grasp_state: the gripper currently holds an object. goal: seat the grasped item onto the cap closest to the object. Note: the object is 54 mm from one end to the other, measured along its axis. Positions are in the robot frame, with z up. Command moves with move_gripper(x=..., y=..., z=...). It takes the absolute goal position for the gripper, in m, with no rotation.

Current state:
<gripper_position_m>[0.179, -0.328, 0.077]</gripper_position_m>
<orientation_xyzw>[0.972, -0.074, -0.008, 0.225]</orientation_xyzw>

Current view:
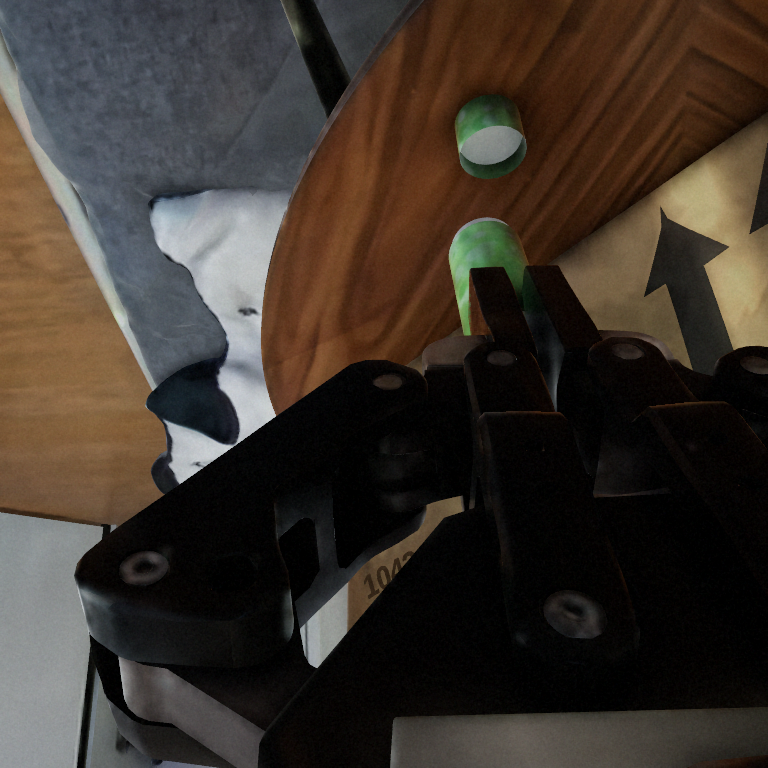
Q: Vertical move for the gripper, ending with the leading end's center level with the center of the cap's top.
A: move_gripper(x=0.179, y=-0.328, z=0.041)

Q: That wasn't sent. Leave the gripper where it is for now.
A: move_gripper(x=0.179, y=-0.328, z=0.077)
